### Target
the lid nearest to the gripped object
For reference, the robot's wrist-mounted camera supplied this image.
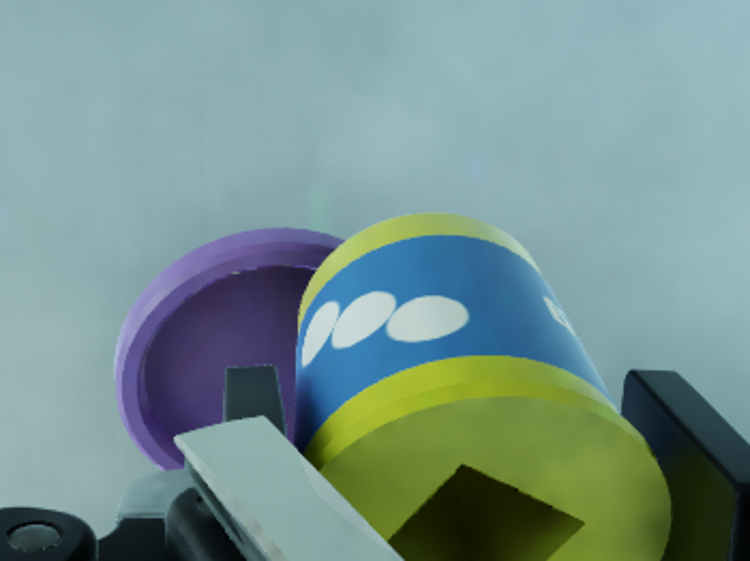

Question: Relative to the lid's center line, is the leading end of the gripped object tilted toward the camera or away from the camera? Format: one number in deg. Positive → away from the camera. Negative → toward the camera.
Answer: -1.9
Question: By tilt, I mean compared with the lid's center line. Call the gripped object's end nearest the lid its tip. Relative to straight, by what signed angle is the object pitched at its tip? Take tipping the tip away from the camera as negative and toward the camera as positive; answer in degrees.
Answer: +1.9°
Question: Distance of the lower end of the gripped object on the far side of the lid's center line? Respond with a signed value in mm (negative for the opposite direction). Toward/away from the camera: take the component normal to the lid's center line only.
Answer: -9.1
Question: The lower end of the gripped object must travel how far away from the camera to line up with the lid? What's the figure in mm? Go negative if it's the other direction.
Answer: +9.1
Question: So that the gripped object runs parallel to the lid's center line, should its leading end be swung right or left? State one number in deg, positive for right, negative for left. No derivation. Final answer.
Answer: -6.2
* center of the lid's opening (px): (271, 380)
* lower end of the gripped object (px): (420, 312)
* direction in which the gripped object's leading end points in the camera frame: [-0.03, -0.54, 0.84]
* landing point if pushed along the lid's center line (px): (408, 287)
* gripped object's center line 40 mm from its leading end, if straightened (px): (495, 478)
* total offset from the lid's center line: 27.5 mm
